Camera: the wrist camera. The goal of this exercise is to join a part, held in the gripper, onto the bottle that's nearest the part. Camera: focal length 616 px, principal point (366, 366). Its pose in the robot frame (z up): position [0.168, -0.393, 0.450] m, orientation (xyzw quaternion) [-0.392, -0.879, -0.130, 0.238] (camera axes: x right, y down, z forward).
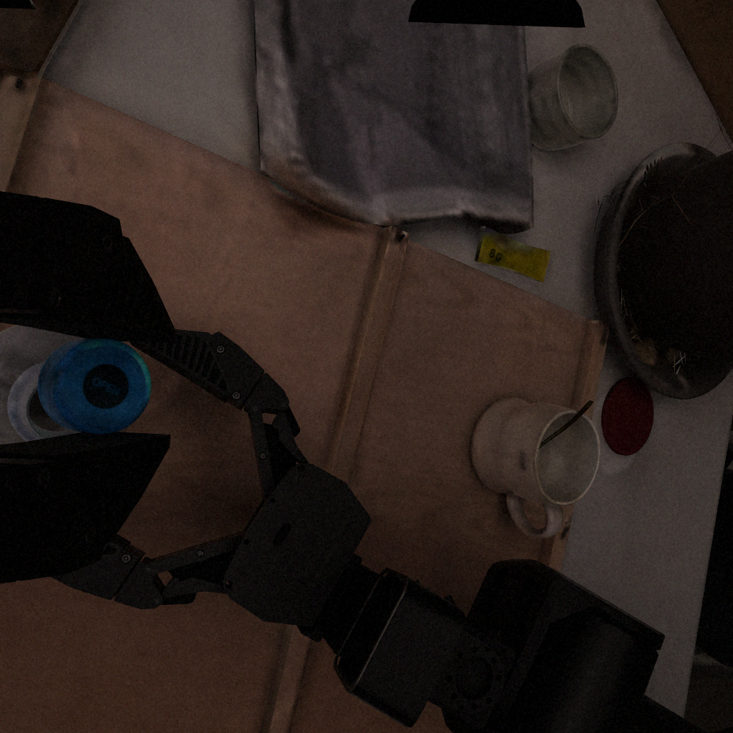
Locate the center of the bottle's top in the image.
(64, 409)
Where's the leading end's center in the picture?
(88, 385)
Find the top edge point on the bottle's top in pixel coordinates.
(63, 372)
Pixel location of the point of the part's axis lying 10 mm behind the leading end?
(98, 385)
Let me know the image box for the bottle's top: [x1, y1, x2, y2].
[23, 372, 103, 445]
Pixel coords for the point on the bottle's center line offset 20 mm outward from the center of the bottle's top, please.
(71, 415)
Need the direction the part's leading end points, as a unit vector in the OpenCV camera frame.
[-0.67, 0.00, 0.74]
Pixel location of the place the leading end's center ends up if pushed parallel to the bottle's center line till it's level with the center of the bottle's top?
(83, 383)
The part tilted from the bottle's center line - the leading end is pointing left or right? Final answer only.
left
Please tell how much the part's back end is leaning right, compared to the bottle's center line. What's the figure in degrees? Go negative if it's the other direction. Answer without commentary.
11
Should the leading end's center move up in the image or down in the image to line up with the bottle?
down
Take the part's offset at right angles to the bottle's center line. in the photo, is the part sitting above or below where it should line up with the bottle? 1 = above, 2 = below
1
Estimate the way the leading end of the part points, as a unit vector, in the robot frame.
[0.15, -0.11, -0.98]
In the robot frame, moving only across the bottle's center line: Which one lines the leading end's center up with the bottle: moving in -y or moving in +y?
+y
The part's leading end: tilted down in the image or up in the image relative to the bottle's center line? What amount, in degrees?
2° down
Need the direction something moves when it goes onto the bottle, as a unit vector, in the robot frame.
[0.00, 0.00, -1.00]
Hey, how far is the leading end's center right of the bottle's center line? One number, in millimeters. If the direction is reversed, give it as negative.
6.3
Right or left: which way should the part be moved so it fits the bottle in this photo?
left
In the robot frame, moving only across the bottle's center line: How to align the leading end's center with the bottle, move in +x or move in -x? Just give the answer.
+x
